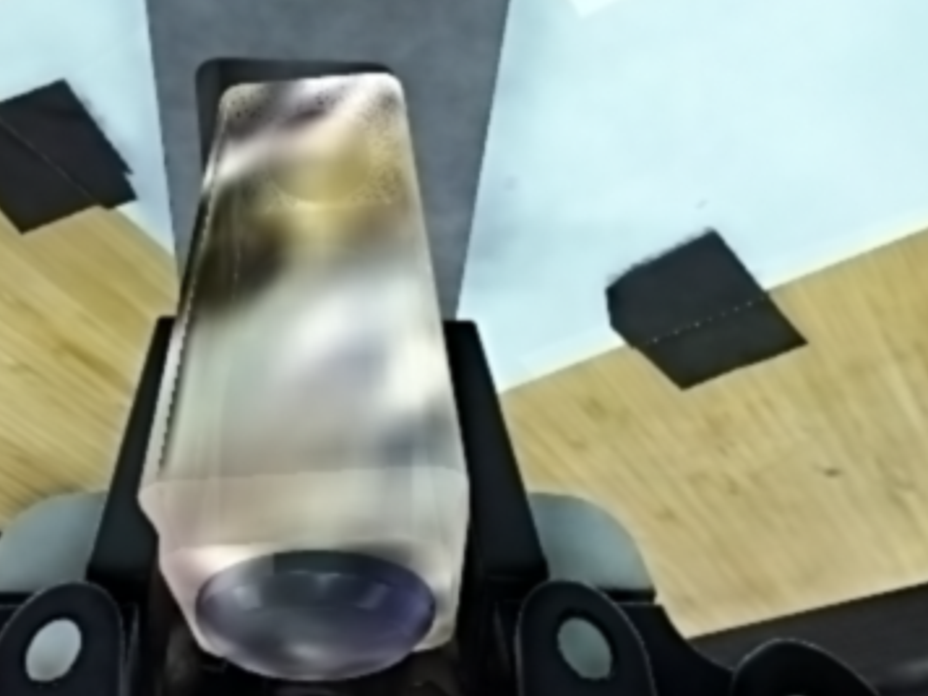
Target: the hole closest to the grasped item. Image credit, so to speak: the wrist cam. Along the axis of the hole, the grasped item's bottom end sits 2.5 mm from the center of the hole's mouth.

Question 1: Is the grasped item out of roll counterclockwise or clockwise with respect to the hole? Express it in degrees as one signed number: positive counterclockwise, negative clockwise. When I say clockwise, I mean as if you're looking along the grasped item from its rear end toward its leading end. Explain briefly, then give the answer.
Across its leading end, its midline runs from (233, 152) to (404, 138)
Matched to the hole, that would run from (232, 144) to (404, 146)
So it's rolled about 7° counterclockwise
=> 7
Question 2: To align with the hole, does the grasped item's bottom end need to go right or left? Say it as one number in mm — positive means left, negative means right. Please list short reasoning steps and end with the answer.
Leading end at (318, 145), hole at (295, 140)
Gap along the axis ≈ 2.5 mm
Pushed straight in, it lands at (318, 137)
Its miss has a component of 23.0 px right
Scale that way ≈ 4.45 px/mm
Offset = 23.0 / 4.45 = 5.2 mm
=> 5.2
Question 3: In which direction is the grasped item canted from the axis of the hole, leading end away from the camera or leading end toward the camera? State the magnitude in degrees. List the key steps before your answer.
Leading end at (318, 145)
50 mm back along its center line: (316, 371)
If it were straight, that would be at (307, 364)
The difference has a component of 6.1 px away from the camera
At about 4.04 px/mm, that's 6.1 / 4.04 = 1.5 mm
Its rear end leans asin(1.5 / 50) = 2° that way, so its leading end points toward the camera
=> toward, 2 degrees
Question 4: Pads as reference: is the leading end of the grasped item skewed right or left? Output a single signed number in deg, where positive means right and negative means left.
1
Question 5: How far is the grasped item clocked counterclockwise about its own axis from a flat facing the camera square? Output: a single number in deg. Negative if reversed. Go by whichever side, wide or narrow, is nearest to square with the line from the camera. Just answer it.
7
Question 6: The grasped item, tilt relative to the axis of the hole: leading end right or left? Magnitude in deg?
left, 2 degrees
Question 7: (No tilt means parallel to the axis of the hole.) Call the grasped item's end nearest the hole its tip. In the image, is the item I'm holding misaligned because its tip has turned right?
No
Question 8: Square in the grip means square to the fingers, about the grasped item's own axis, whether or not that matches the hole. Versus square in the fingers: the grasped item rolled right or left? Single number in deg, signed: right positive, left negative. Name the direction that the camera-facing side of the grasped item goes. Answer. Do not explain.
-8
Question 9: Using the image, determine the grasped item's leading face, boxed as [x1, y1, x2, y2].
[217, 67, 408, 212]
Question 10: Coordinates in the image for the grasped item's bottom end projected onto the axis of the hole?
(294, 147)
